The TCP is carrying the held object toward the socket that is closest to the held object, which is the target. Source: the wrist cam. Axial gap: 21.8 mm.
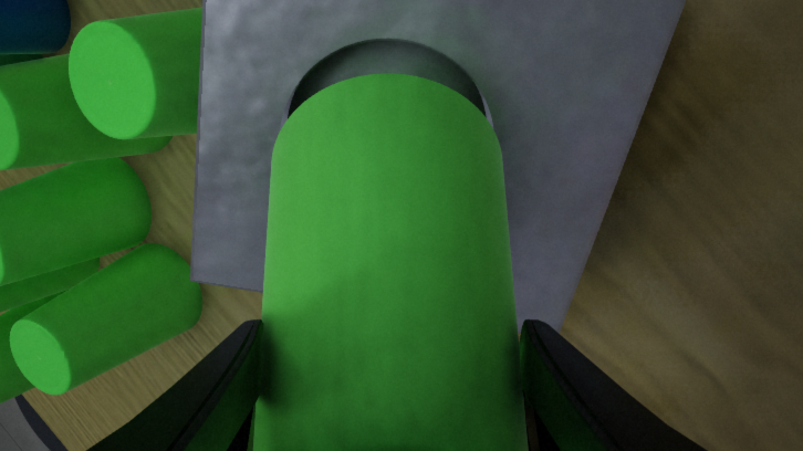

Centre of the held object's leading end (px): [386, 178]
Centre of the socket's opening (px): [386, 150]
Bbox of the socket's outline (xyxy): [279, 39, 494, 244]
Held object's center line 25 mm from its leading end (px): [387, 243]
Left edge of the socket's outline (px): [279, 149]
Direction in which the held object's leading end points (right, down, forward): [0.00, -0.66, 0.75]
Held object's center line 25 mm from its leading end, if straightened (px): [386, 216]
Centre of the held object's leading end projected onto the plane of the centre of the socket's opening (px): [387, 153]
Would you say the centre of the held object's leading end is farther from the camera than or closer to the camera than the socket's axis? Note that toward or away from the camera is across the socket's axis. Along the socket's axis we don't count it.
Farther
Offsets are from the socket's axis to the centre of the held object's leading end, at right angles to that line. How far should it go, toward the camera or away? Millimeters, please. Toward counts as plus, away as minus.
+1 mm
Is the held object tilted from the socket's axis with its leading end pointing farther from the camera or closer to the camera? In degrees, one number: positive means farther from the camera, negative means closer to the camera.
-17
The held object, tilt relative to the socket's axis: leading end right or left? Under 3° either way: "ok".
ok
